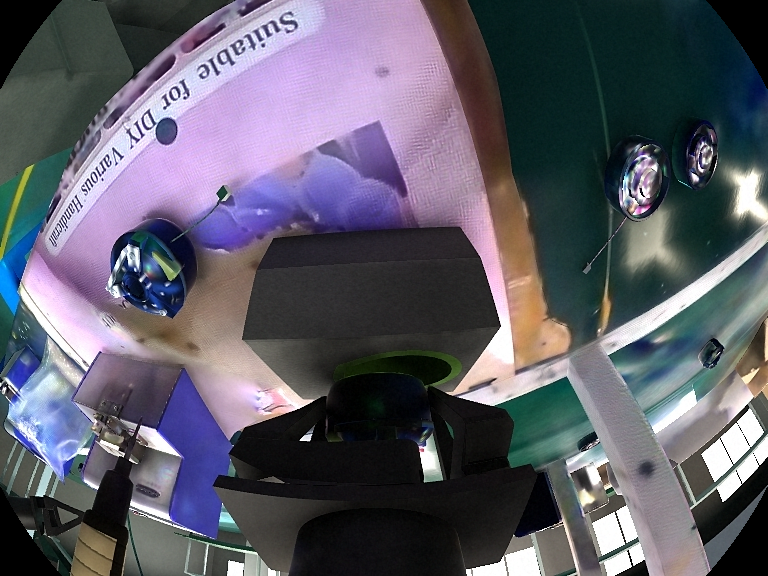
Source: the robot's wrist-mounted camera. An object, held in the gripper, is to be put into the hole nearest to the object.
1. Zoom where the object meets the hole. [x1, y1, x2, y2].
[220, 270, 460, 510]
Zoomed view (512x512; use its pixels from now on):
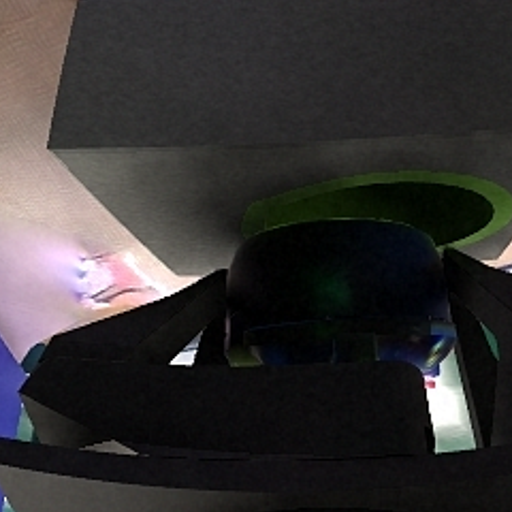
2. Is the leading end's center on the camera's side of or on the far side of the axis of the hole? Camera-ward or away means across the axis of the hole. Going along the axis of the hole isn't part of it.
far side
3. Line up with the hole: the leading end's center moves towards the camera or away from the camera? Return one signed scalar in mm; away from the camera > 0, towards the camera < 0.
-7
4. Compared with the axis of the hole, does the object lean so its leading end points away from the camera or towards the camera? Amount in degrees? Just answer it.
towards, 1°
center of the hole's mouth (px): [379, 226]
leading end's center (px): [334, 244]
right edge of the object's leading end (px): [431, 237]
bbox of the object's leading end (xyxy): [238, 214, 429, 267]
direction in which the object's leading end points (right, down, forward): [-0.06, -0.83, 0.56]
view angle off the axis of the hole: 72°
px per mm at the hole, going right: 3.6
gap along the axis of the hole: 3 mm
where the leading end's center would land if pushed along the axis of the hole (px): [334, 235]
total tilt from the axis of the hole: 1°
